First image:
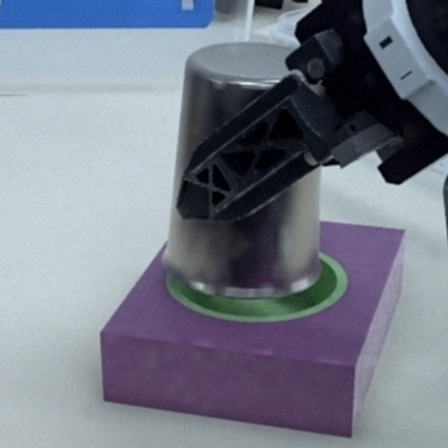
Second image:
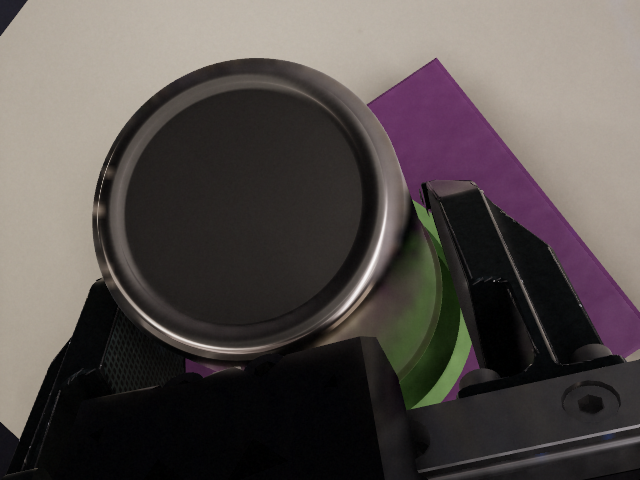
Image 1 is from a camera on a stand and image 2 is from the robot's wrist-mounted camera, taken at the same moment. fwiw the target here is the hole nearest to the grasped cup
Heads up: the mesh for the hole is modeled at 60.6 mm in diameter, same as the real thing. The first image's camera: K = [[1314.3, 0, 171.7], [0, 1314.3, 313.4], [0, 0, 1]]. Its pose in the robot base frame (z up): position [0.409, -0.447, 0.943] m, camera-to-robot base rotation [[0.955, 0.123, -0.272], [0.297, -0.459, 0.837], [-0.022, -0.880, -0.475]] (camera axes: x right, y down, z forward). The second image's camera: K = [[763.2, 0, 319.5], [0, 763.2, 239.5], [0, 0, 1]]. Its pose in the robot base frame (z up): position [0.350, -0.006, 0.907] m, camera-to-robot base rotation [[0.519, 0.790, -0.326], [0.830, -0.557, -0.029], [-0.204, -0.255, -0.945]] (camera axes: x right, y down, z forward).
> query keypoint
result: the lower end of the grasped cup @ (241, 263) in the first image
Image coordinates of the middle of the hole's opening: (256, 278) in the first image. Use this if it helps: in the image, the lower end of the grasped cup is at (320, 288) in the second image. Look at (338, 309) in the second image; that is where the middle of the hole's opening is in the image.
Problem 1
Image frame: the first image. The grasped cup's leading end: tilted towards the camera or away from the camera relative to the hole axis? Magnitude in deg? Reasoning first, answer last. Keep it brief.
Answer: If it were straight, the grasped cup would be seen about 64° from end-on
It's seen about 65° from end-on
Its rear end leans 65 - 64 = 1° away from the camera, so its leading end points towards the camera
Answer: 1° towards
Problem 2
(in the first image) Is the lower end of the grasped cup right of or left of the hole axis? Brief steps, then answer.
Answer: Leading end at (241, 263), hole at (256, 278)
Gap along the axis ≈ 5.9 mm
Pushed straight in, it lands at (241, 277)
Its miss has a component of 14.6 px left
Scale that way ≈ 2.66 px/mm
Offset = 14.6 / 2.66 = 5.5 mm
Answer: left
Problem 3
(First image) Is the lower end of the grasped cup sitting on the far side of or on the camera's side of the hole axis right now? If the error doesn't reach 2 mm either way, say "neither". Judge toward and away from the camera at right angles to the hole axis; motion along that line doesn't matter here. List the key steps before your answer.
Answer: The first image: leading end at (241, 263), hole at (256, 278)
The second image: leading end at (320, 288), hole at (338, 309)
Let g be the gap along the axis, d the offset away from the first image's camera, and s the offset to the right in the first image
s ≈ -5.5 mm
In the first image it looks 5.6 mm out along the axis: 0.89 g + 0.45 d = 5.6
In the second image it looks -0.7 mm across the axis (down is positive): -1.0 d - 0.01 s = -0.7
Solving: g = 5.9 mm, d = 0.8 mm
Answer: neither
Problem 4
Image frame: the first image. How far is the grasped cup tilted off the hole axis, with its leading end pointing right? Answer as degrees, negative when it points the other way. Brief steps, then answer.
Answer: Leading end at (241, 263)
50 mm back along its center line: (250, 137)
If it were straight, that would be at (242, 137)
The difference has a component of 8.1 px right
At about 2.81 px/mm, that's 8.1 / 2.81 = 2.9 mm
Its rear end leans asin(2.9 / 50) = 3° that way, so its leading end points left
Answer: -3
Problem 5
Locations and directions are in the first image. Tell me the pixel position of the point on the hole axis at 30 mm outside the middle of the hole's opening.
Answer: (257, 205)
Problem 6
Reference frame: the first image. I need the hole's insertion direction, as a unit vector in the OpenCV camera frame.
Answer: [0.02, 0.88, 0.47]
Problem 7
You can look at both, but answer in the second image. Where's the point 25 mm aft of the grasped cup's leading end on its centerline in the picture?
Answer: (302, 269)
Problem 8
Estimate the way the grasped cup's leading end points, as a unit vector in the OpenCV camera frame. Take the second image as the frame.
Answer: [0.16, 0.23, 0.96]
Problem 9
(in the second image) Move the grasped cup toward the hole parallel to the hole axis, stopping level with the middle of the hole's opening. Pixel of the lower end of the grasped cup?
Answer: (325, 292)
